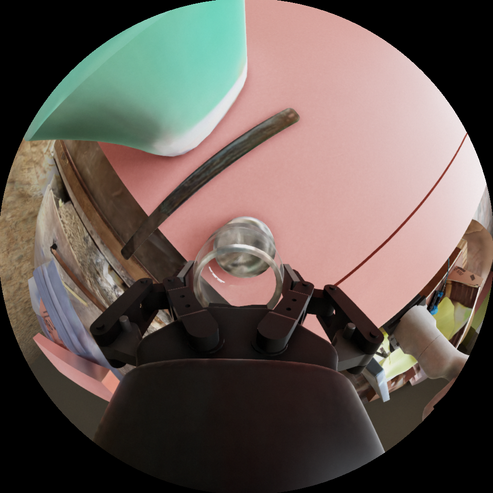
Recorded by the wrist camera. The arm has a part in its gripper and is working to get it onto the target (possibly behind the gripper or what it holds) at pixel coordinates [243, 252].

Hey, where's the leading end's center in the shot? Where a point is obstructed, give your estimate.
(239, 257)
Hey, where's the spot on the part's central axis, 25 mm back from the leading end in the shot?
(238, 267)
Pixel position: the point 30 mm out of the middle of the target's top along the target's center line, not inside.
(241, 263)
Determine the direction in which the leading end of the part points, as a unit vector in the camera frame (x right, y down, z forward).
[-0.01, -0.31, 0.95]
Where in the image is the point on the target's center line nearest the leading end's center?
(243, 254)
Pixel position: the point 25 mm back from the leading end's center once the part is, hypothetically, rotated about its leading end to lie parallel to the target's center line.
(237, 268)
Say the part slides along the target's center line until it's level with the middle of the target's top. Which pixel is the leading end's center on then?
(239, 255)
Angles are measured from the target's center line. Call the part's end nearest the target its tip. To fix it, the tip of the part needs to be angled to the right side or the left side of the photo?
It needs to be angled to the right side.
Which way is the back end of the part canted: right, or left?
It's canted right.
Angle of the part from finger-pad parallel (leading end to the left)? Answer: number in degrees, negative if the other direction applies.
-1
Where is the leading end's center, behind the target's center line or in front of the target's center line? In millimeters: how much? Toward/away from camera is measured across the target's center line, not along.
4.9 mm behind
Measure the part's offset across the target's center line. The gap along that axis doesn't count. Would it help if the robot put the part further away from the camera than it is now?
No
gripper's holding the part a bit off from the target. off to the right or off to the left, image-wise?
to the left
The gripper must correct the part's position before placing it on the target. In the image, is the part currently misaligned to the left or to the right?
To the left
